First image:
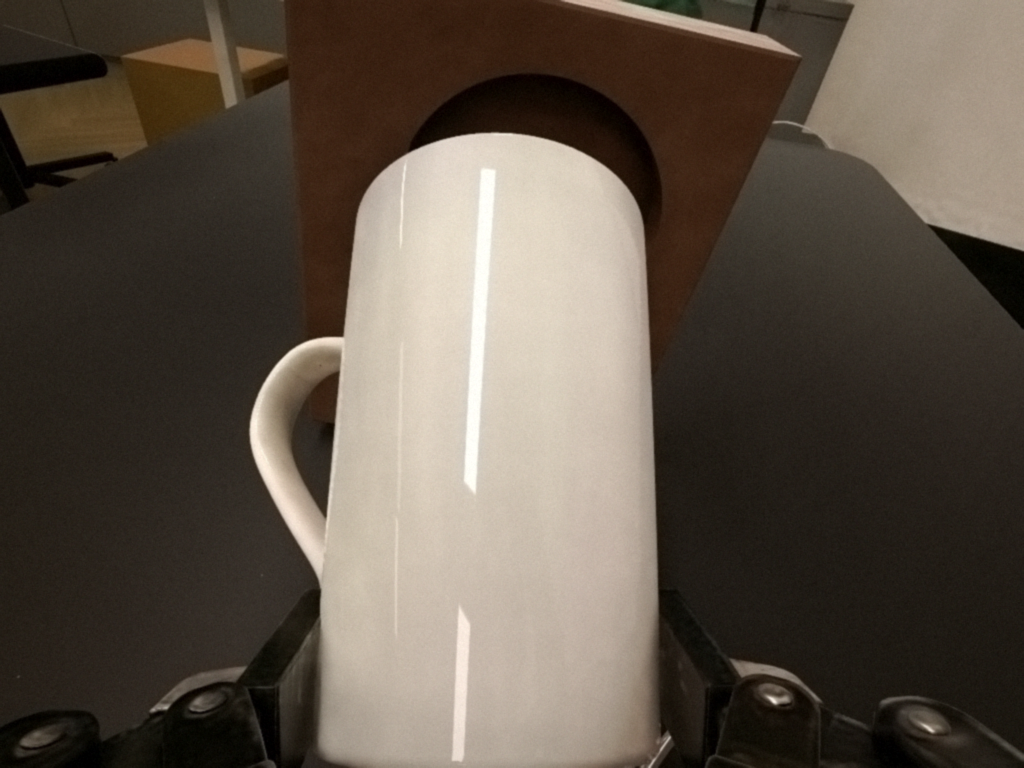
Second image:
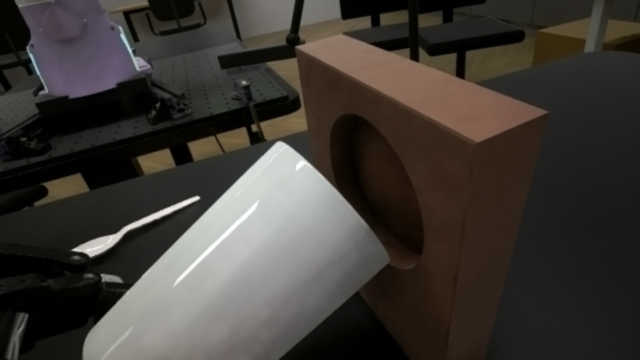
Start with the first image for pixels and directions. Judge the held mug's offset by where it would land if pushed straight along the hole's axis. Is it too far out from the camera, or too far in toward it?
Too far out from the camera, 1.0 mm.
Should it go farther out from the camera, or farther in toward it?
Farther in toward the camera, 1.0 mm.
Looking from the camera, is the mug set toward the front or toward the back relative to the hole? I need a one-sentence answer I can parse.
It is set toward the back.
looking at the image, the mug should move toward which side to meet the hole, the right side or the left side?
the right side
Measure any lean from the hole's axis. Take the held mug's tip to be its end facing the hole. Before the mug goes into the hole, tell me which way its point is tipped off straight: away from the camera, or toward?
Toward
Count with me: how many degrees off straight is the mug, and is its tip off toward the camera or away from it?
23 degrees, toward the camera.
